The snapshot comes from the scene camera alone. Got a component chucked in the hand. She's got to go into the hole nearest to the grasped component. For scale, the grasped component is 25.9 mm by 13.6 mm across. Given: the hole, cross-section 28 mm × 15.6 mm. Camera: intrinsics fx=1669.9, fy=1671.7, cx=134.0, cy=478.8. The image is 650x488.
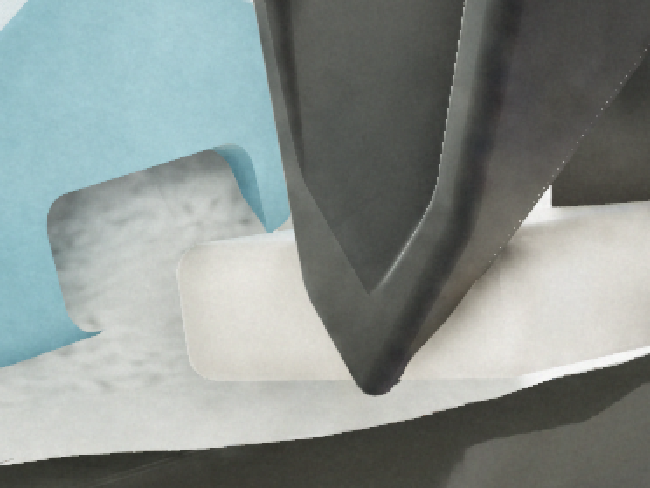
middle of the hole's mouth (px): (162,236)
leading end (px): (276,295)
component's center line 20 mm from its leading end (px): (399,290)
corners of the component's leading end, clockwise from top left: (166,251), (363,220), (377,338), (183,377)
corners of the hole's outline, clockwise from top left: (37,202), (246,137), (276,268), (74,339)
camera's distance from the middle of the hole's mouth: 19.1 cm
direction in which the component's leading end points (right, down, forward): [-0.49, -0.07, 0.87]
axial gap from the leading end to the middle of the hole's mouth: 22 mm
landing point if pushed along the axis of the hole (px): (170,292)
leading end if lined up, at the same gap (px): (268,233)
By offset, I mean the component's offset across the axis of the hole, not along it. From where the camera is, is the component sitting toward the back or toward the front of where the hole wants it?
back
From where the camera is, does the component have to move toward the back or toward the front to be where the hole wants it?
front
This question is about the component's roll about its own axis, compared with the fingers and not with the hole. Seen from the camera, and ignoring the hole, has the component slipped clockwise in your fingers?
Yes
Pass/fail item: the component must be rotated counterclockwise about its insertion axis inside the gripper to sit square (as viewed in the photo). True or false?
True
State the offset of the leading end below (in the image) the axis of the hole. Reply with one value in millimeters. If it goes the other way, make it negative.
6
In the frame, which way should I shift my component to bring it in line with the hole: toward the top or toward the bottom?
top
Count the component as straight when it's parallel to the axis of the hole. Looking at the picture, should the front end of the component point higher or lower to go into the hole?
higher
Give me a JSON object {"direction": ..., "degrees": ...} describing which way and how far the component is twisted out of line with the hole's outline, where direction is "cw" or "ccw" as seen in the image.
{"direction": "cw", "degrees": 9}
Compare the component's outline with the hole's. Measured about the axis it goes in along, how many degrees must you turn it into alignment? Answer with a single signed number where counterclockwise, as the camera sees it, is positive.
+9 degrees
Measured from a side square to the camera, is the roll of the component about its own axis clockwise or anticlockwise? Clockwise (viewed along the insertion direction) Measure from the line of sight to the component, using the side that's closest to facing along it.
anticlockwise
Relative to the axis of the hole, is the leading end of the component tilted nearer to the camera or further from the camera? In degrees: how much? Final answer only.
1° nearer
